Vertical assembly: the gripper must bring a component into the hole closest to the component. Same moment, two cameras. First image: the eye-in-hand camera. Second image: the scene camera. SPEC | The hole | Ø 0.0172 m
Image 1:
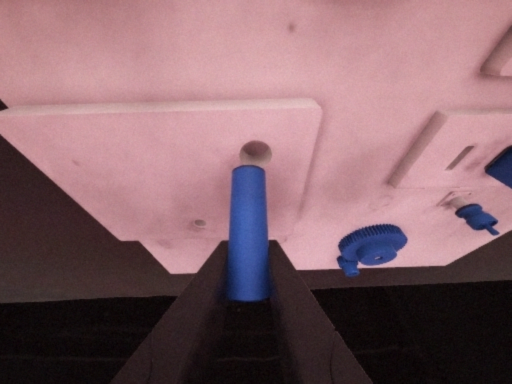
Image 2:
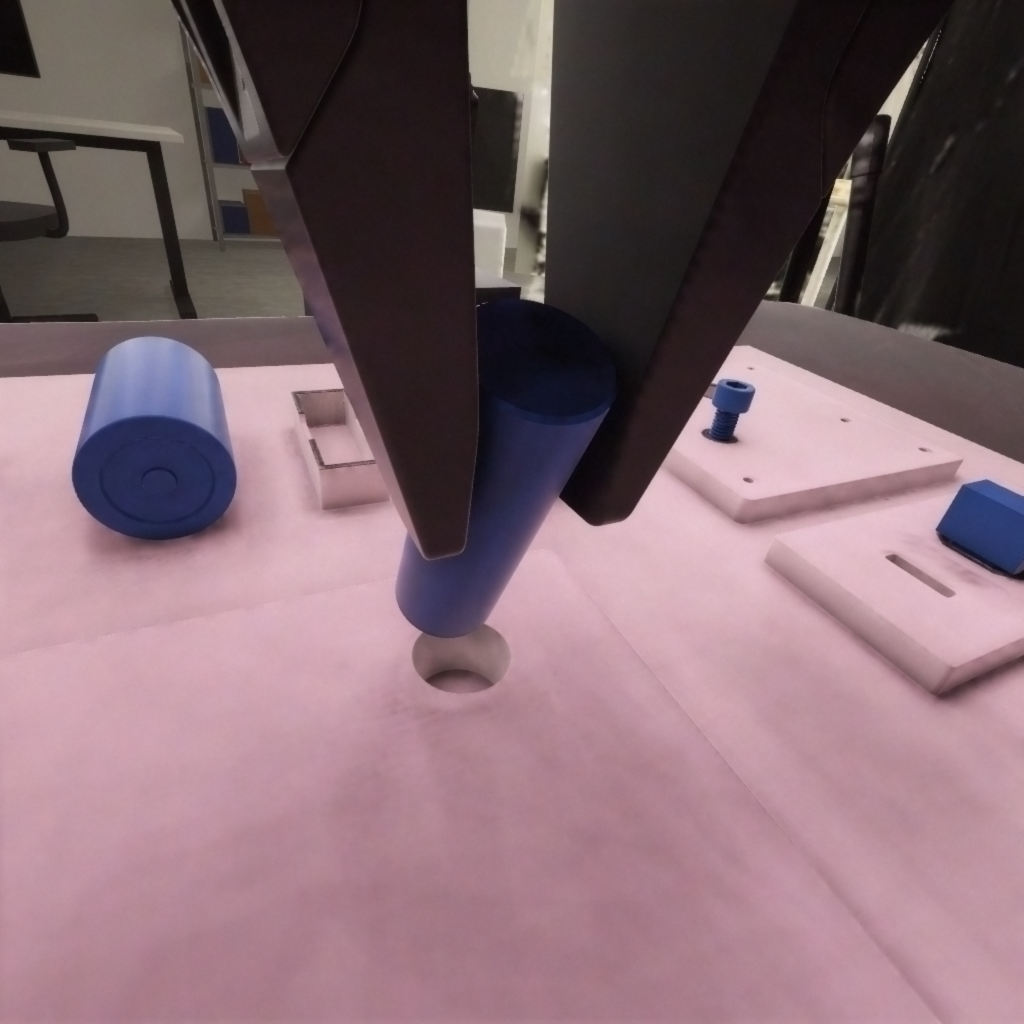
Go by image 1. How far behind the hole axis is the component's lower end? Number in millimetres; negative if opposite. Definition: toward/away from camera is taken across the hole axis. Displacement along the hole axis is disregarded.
-0.2
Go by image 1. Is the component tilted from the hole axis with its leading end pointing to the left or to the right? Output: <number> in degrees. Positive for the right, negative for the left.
0.1
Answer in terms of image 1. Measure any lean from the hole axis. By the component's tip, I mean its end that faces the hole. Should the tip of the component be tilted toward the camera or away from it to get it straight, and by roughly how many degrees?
Away from the camera, 24.8°
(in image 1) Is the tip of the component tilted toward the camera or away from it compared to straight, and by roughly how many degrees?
Toward the camera, 24.8°
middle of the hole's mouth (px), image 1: [255, 155]
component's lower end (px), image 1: [248, 172]
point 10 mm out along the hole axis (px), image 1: [256, 166]
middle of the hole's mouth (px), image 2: [462, 653]
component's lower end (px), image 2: [445, 591]
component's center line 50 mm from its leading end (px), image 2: [538, 354]
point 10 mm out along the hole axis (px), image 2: [465, 611]
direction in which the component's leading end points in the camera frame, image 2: [-0.26, 0.54, 0.80]
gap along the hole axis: 15.1 mm
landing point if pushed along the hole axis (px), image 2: [442, 657]
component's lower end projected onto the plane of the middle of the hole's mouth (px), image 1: [248, 155]
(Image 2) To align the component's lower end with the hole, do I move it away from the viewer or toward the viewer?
away
